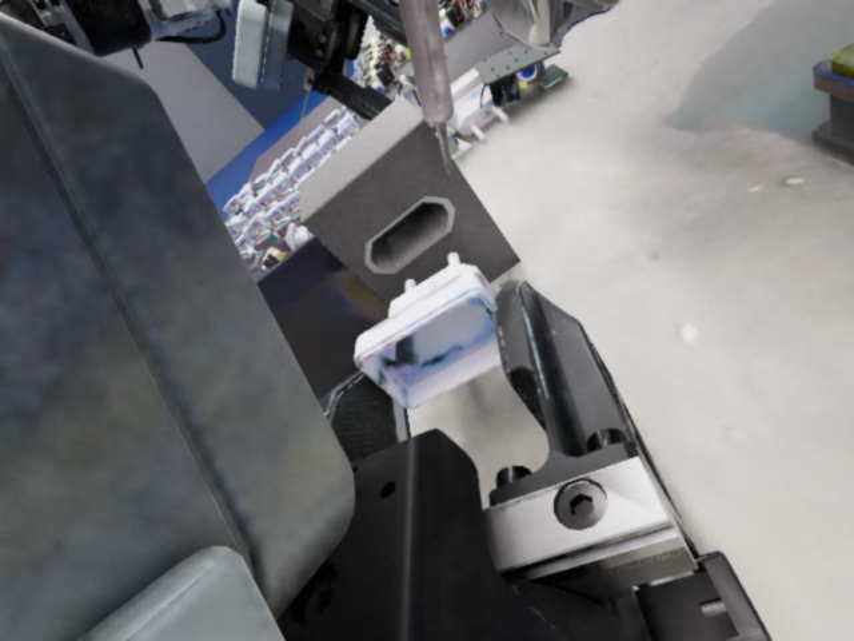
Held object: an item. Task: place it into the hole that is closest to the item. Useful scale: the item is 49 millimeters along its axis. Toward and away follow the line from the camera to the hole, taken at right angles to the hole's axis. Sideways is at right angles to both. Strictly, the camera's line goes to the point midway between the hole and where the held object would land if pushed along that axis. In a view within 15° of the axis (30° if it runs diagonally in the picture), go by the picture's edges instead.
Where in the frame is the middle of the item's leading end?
(431, 268)
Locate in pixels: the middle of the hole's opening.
(409, 236)
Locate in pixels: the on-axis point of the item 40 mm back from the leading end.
(438, 337)
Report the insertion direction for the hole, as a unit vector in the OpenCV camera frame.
[-0.22, -0.58, 0.78]
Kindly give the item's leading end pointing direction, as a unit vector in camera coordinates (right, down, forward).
[-0.05, -0.61, 0.79]
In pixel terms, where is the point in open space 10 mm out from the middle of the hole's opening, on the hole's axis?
(414, 247)
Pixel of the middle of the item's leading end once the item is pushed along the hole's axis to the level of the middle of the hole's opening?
(417, 240)
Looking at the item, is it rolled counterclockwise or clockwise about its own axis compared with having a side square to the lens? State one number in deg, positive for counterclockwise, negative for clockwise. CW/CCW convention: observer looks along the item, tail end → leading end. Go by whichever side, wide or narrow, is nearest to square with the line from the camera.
+30
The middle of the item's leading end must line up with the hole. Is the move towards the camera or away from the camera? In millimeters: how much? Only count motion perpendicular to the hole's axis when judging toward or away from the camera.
Towards, 3 mm
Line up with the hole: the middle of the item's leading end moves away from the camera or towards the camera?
Towards
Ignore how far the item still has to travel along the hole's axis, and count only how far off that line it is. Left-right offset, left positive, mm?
-3 mm
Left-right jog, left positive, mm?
3 mm
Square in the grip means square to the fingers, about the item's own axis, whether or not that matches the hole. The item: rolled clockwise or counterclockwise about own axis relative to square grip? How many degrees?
Counterclockwise, 1°
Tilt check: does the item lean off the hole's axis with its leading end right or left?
Right
